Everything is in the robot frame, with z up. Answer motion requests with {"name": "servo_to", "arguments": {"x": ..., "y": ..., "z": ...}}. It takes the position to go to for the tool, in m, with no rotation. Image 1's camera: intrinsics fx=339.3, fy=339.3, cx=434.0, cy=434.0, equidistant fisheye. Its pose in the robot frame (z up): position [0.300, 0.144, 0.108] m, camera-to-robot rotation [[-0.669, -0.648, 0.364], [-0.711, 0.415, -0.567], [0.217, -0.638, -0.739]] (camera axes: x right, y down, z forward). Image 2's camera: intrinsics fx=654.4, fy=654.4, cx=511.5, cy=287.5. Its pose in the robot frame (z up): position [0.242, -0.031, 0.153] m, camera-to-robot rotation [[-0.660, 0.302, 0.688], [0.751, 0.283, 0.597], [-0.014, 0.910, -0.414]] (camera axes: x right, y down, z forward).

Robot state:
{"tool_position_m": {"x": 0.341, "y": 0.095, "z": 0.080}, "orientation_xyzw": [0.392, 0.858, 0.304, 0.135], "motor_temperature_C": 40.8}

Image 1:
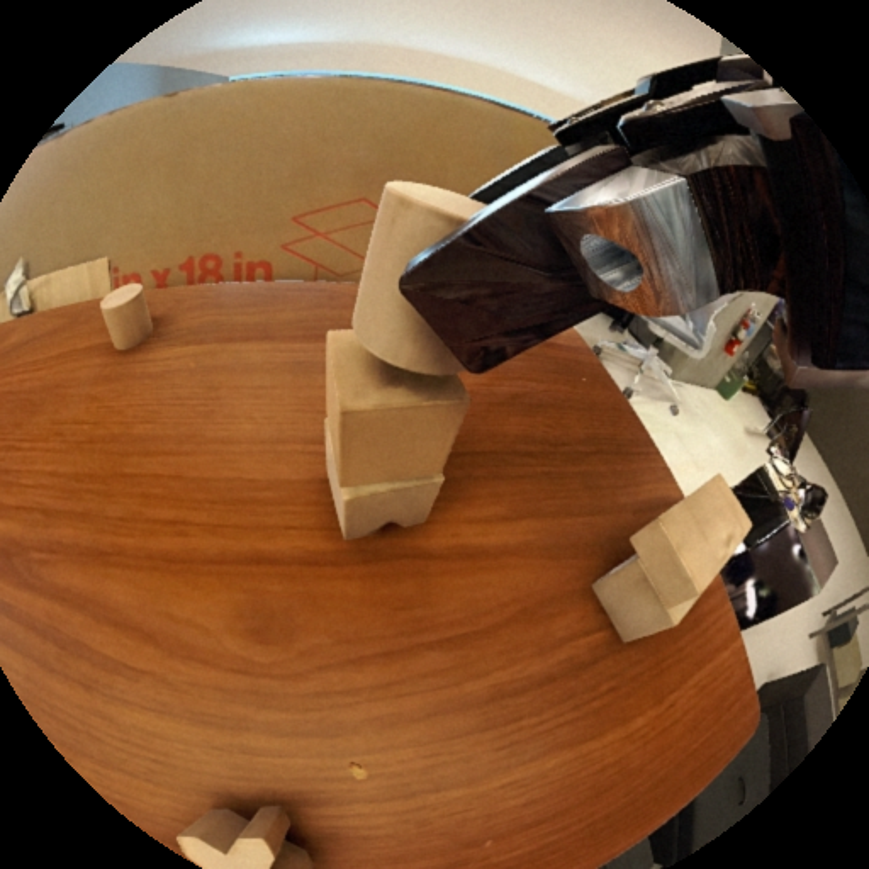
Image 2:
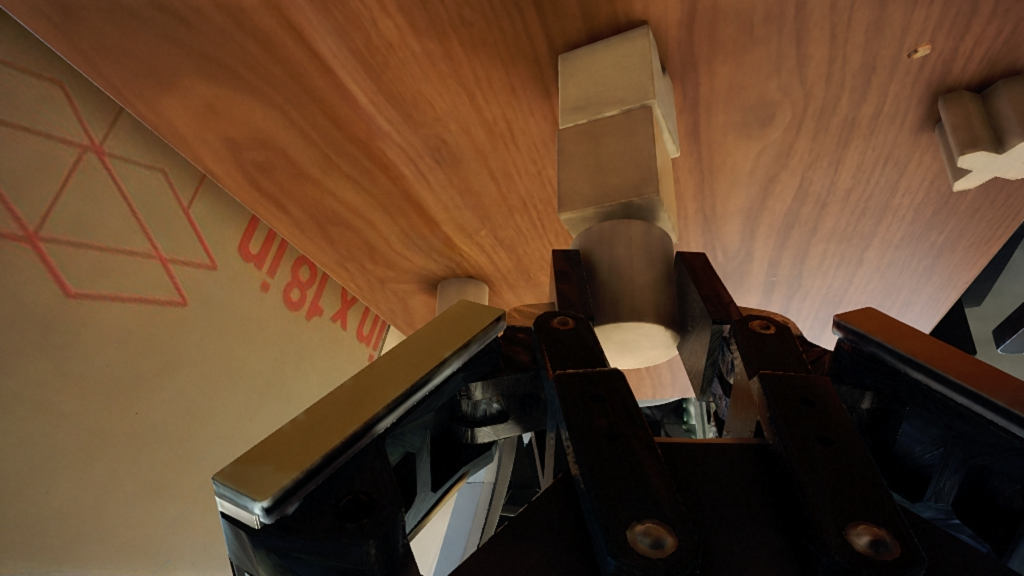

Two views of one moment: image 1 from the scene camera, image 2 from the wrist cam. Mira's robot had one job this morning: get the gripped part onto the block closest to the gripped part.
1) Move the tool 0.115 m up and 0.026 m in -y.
{"name": "servo_to", "arguments": {"x": 0.341, "y": 0.069, "z": 0.195}}
